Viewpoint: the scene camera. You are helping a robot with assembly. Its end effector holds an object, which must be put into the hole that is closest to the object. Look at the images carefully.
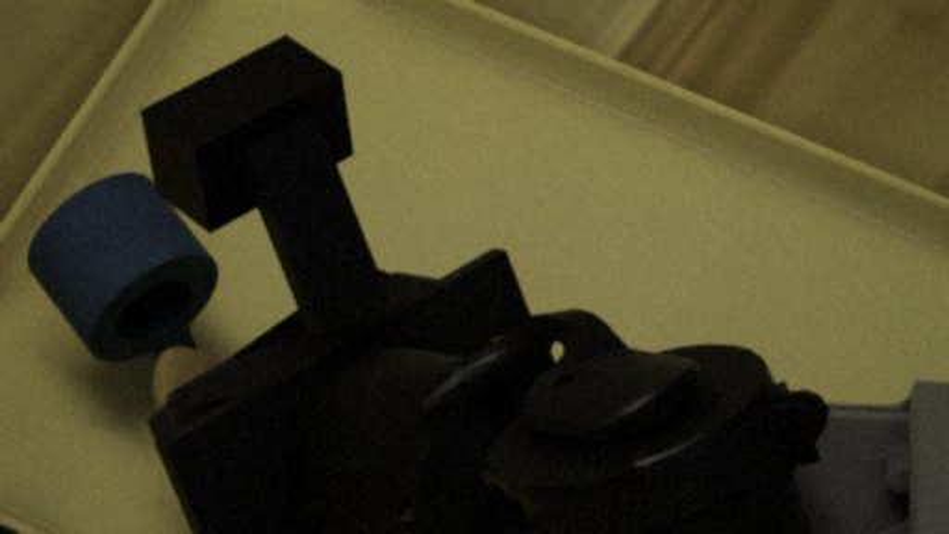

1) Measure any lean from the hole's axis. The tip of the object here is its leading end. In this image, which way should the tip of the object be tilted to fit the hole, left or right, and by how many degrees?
Left, 5 degrees
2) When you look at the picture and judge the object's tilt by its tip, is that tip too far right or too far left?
The tip is too far right.
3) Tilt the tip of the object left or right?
Left
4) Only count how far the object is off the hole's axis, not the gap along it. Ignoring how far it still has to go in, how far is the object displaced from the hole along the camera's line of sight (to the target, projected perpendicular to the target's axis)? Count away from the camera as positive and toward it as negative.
+2.0 mm
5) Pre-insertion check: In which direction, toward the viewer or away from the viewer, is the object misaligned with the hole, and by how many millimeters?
Away from the viewer, 2.0 mm
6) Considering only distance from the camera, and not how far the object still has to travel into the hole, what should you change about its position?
Move it closer to the camera
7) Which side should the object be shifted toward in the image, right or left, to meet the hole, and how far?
Right, 4.1 mm
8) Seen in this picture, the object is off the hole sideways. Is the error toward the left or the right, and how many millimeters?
Toward the left, 4.1 mm
